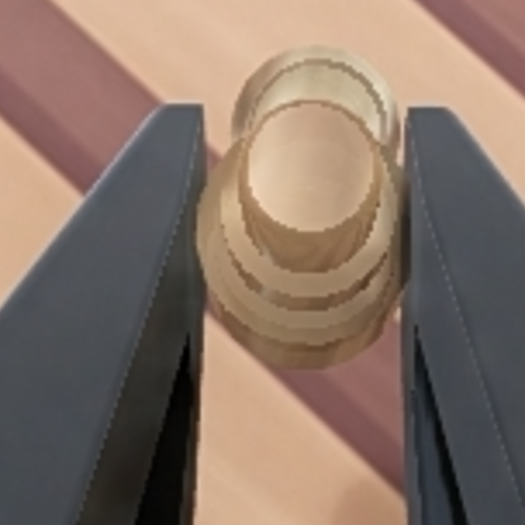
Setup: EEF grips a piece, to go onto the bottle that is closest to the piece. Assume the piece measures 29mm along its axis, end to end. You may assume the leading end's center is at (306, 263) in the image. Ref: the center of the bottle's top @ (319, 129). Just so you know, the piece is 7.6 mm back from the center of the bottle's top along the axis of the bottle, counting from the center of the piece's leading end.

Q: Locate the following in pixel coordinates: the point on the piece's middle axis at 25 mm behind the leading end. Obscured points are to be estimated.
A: (308, 183)
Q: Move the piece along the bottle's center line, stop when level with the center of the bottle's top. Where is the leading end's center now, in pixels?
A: (305, 256)
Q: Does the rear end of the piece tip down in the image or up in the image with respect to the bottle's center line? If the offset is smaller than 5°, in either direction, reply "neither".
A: Up
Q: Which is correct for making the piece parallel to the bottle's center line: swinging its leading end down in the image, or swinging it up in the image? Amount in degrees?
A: Up, 13°
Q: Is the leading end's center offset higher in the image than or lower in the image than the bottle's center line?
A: Lower
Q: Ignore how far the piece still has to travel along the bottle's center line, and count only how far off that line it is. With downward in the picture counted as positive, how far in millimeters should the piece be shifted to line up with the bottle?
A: -9.1 mm
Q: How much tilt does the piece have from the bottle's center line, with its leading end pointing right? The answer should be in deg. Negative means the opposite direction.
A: 0
